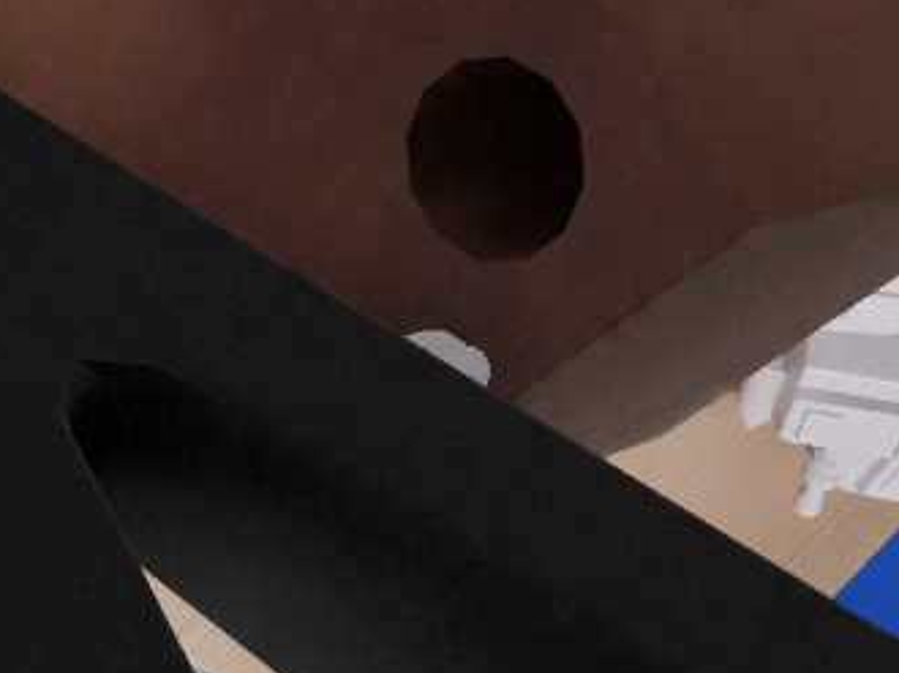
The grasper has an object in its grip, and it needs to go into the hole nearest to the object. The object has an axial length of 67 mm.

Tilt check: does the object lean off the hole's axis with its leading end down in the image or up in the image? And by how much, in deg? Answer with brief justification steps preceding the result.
Leading end at (469, 369)
10 mm back along its center line: (341, 407)
If it were straight, that would be at (345, 406)
The difference has a component of 0.2 px down in the image
At about 23.87 px/mm, that's 0.2 / 23.87 = 0.0 mm
Its rear end leans asin(0.0 / 10) = 0° that way
Final answer: 0 degrees

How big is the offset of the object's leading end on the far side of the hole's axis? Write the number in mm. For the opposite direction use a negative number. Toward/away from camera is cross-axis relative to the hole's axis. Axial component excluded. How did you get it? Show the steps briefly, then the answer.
Leading end at (469, 369), hole at (493, 159)
Gap along the axis ≈ 10.7 mm
Pushed straight in, it lands at (586, 334)
Its miss has a component of 48.5 px closer to the camera
Scale that way ≈ 17.73 px/mm
Offset = 48.5 / 17.73 = 2.7 mm
Final answer: -2.7

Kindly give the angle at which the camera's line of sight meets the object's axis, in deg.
34

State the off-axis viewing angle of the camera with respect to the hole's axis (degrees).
32

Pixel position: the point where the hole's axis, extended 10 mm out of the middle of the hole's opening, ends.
(380, 180)

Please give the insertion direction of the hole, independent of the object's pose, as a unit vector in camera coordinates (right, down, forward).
[0.58, -0.09, 0.81]

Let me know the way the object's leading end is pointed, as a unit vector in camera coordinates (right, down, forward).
[0.59, -0.09, 0.80]

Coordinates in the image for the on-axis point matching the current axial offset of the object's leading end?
(372, 182)
